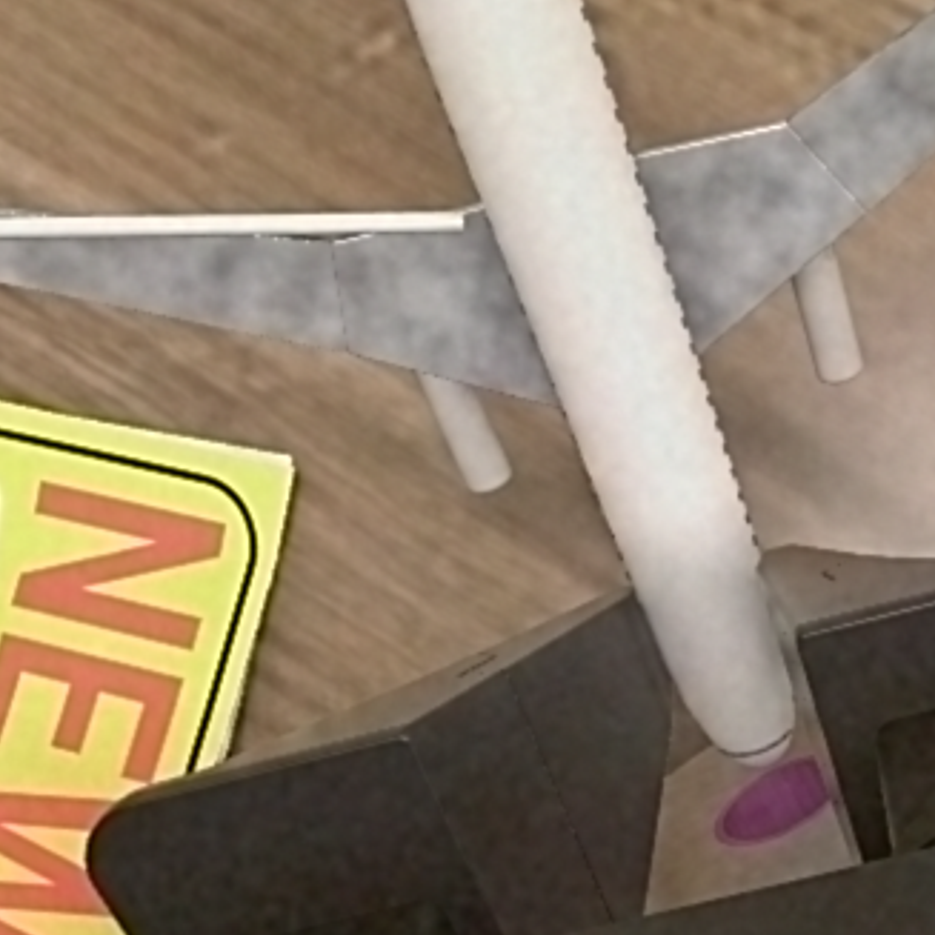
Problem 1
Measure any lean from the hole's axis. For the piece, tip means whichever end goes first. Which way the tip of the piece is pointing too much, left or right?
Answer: It points too much to the left.

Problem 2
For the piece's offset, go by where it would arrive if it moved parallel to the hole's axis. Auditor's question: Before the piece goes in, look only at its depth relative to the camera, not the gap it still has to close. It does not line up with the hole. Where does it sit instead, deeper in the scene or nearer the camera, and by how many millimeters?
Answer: Deeper in the scene, 4.4 mm

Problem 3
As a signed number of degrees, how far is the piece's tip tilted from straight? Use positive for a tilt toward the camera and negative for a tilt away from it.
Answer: -16.9°

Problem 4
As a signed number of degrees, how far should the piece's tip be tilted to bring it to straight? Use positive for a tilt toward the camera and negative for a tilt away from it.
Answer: +16.9°

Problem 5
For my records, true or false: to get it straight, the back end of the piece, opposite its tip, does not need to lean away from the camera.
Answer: False
